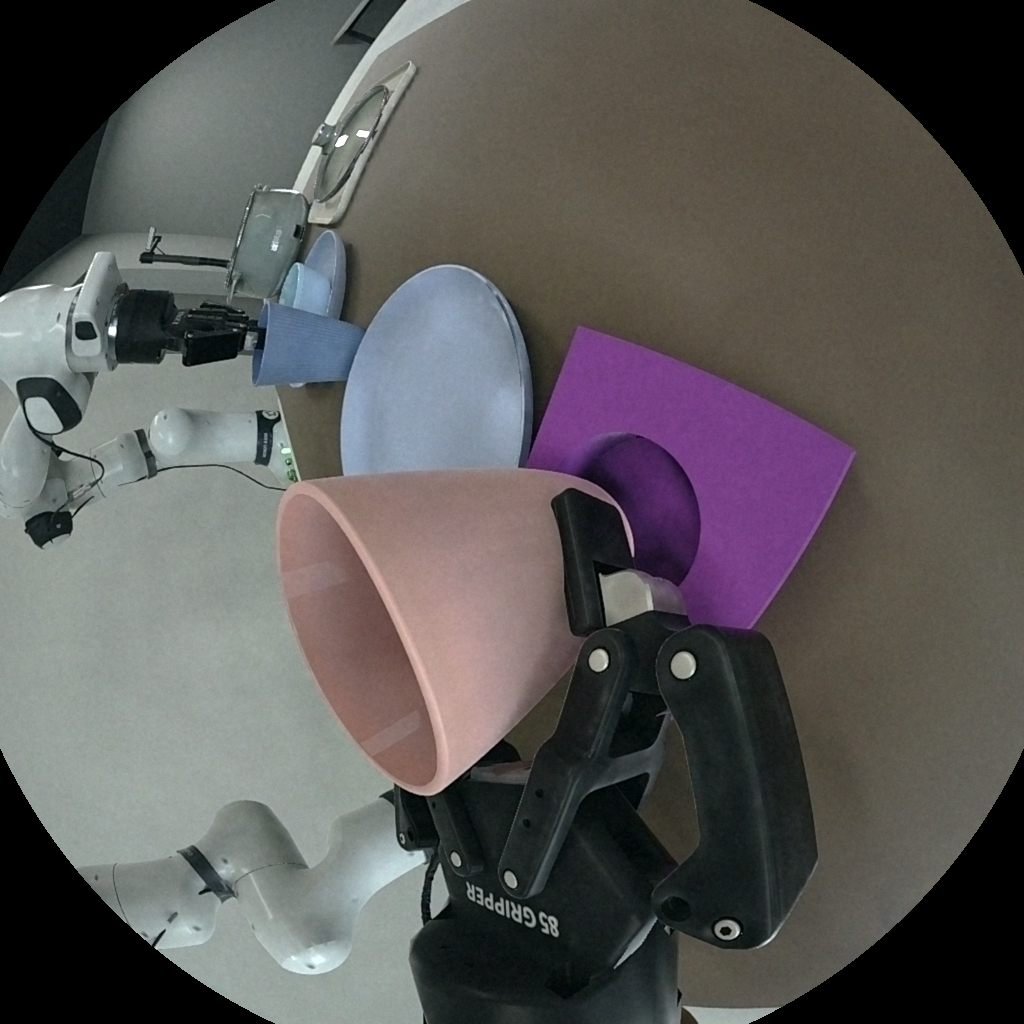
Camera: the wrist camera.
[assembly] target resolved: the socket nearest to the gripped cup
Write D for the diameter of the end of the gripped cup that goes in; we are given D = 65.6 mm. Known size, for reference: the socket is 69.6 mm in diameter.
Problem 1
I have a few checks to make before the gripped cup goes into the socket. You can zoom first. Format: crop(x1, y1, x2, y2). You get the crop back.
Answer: crop(90, 290, 720, 920)
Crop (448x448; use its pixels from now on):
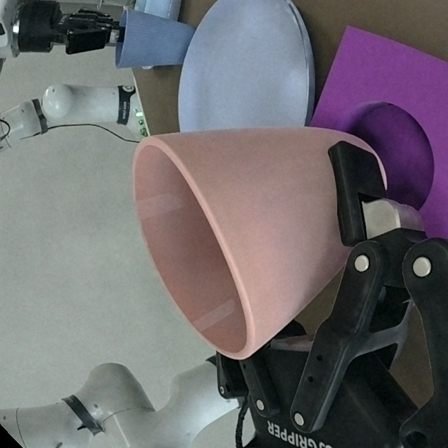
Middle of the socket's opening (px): [372, 165]
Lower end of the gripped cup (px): [344, 179]
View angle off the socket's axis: 30°
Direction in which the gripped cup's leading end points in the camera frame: [0.65, -0.19, 0.74]
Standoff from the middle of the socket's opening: 4 mm
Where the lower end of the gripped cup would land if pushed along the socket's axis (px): [348, 178]

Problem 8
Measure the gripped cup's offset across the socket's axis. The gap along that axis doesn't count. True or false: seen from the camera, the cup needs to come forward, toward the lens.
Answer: True

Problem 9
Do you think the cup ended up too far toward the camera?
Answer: No

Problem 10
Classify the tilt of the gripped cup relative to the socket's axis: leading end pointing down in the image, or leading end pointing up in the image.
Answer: Up

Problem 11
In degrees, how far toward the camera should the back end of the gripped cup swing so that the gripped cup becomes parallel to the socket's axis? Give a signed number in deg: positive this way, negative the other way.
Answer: -1
